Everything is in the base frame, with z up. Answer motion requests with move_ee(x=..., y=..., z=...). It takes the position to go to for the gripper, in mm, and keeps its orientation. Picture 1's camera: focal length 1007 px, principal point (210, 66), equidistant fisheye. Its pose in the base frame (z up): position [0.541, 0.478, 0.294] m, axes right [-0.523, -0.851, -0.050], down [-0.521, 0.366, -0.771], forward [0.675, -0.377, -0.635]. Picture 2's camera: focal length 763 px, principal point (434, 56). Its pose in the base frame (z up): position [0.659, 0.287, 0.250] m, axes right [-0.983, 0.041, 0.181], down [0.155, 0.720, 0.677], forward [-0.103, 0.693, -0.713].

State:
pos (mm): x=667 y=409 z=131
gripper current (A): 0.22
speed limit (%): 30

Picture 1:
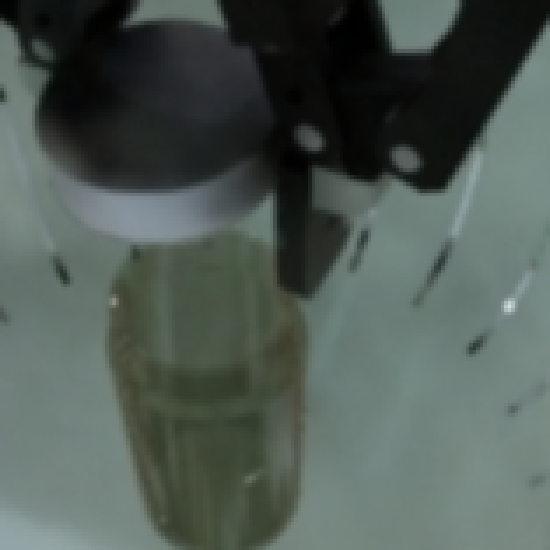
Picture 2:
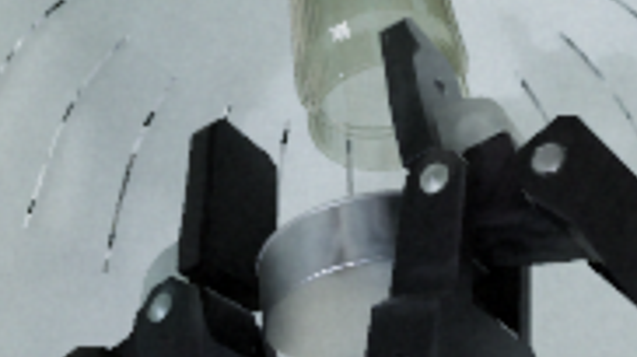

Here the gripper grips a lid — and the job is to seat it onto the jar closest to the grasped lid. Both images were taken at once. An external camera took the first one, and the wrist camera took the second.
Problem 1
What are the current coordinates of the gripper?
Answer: x=667 y=409 z=131
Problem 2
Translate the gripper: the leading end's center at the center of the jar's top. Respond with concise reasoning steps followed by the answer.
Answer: Now at x=667 y=409 z=131
Move by x=-9 y=0 z=-34
x: 667 - 9 = 658
y: 409 + 0 = 409
z: 131 - 34 = 97
=> move_ee(x=658, y=409, z=97)
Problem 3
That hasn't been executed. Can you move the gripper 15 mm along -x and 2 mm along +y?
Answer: move_ee(x=652, y=411, z=131)
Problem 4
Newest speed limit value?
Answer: 30%
